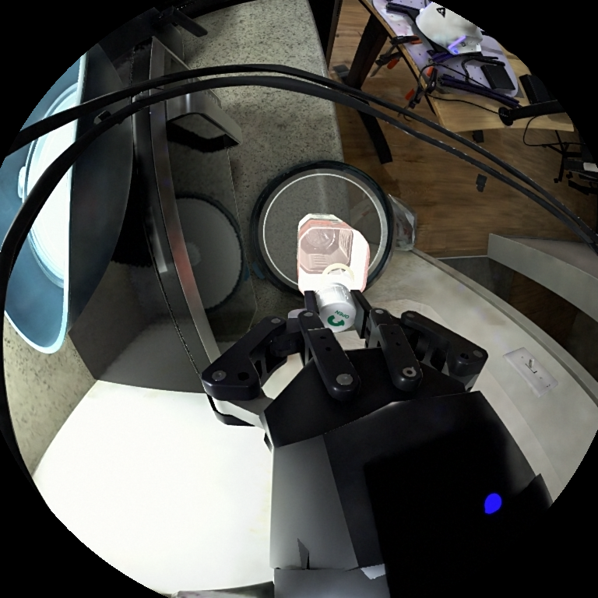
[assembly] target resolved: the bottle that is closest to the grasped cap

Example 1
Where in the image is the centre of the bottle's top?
(341, 289)

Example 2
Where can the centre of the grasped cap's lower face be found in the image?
(330, 298)

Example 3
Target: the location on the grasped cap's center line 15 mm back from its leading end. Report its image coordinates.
(333, 310)

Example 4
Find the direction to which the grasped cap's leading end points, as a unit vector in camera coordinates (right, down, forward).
[-0.04, -0.61, 0.79]

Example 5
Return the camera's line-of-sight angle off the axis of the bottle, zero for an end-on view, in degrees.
25

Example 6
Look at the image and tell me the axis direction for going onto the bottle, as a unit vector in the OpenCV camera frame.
[0.02, -0.43, 0.90]

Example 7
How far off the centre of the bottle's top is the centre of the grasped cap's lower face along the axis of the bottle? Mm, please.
15.0 mm

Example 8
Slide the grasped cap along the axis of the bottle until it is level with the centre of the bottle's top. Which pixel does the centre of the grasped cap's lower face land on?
(328, 290)

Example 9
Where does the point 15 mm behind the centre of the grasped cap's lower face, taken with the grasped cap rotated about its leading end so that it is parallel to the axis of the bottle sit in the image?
(332, 307)

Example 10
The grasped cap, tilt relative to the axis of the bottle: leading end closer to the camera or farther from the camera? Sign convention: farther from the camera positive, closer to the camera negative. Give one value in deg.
-13

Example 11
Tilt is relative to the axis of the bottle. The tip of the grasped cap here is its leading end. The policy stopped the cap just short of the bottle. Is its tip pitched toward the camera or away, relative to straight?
Its tip is pitched toward the camera.

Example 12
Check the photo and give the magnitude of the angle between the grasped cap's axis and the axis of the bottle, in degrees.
13
